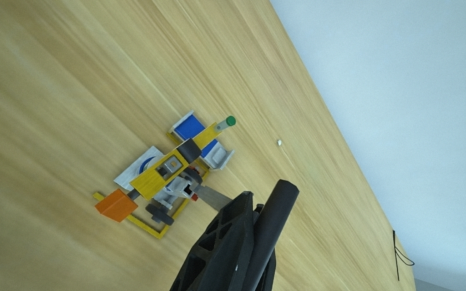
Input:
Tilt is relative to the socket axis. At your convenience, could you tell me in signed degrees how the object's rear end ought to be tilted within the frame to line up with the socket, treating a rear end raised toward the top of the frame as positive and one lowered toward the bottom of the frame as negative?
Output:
+12.8°
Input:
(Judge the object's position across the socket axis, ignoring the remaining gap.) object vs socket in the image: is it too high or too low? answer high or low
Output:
high
